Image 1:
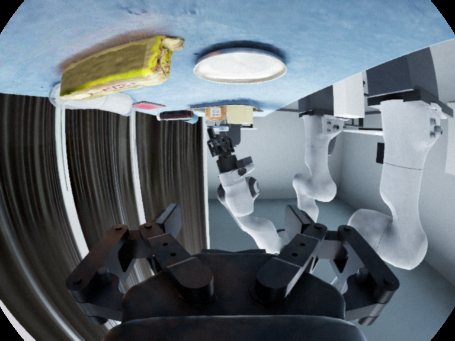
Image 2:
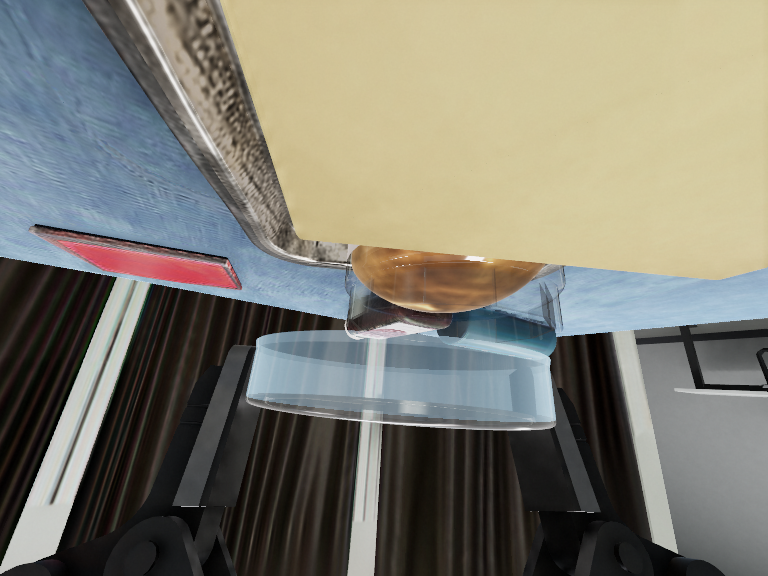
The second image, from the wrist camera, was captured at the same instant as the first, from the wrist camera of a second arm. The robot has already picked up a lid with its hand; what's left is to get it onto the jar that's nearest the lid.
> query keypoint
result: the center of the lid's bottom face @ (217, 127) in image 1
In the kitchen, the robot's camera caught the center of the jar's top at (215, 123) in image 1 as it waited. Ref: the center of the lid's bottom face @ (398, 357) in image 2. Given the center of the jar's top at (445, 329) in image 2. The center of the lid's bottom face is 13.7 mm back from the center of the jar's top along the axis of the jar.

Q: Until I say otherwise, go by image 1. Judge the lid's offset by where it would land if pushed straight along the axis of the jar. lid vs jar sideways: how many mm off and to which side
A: 4.9 mm, right
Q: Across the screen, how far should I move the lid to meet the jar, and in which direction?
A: 4.9 mm to the left
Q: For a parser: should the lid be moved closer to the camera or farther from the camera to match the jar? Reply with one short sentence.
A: It should be moved farther from the camera.
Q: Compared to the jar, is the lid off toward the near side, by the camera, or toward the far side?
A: Toward the near side, 27.4 mm.
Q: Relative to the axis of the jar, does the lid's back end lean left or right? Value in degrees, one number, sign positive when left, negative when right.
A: -1
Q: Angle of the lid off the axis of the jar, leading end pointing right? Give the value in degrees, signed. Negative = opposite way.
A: -1
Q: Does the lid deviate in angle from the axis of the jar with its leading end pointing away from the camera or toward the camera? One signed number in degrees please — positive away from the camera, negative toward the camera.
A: 1
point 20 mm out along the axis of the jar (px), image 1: (215, 128)
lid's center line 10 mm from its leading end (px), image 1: (217, 129)
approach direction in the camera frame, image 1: [-0.01, -0.98, -0.20]
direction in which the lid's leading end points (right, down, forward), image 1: [-0.02, -0.98, -0.18]
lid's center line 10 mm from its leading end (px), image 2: (396, 391)
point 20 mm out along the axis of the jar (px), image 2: (445, 382)
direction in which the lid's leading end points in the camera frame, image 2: [0.07, -0.94, 0.34]
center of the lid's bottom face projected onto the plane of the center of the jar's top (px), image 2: (400, 315)
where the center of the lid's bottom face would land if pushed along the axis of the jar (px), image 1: (217, 123)
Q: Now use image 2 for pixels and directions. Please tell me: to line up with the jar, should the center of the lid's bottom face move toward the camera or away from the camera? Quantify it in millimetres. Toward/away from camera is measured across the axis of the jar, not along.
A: 22.5 mm away
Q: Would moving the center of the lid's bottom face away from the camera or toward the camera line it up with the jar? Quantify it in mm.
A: 22.5 mm away
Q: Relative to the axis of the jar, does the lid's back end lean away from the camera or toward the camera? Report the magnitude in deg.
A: 1 deg toward
